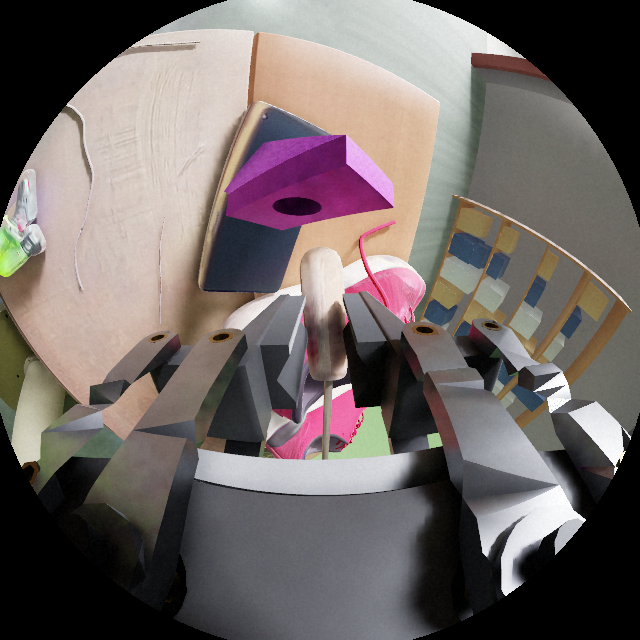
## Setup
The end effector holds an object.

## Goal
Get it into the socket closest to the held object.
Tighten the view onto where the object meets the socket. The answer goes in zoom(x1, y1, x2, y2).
zoom(200, 130, 470, 400)
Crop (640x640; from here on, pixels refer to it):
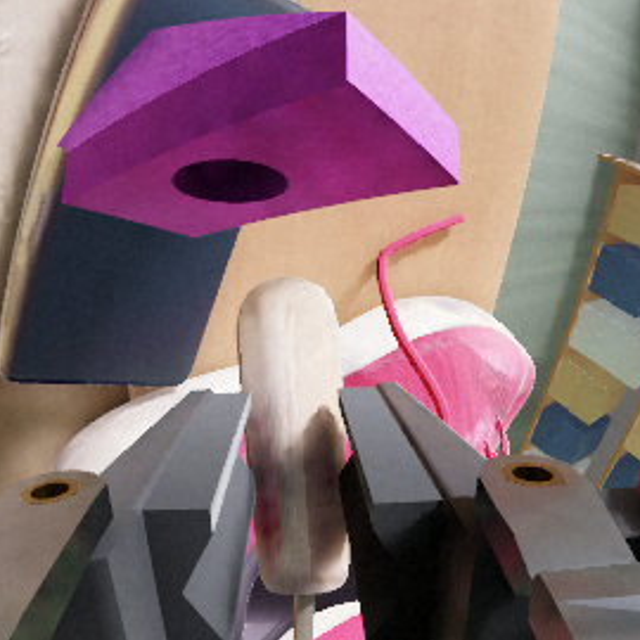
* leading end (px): (283, 281)
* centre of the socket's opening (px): (230, 183)
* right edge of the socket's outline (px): (289, 185)
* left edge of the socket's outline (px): (171, 182)
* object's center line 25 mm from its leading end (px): (291, 392)
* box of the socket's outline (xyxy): [171, 159, 288, 203]
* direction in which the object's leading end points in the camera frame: [-0.07, -1.00, -0.02]
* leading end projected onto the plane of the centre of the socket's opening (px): (287, 180)
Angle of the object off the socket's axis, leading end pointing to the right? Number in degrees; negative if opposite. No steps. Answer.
-5.8
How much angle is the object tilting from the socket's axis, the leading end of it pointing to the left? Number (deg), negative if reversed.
5.8
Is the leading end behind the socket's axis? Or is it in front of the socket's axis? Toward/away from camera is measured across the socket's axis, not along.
in front
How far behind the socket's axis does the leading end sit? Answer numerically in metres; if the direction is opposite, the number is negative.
-0.003
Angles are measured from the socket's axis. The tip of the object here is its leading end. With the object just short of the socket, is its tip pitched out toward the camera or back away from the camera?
Back away from the camera
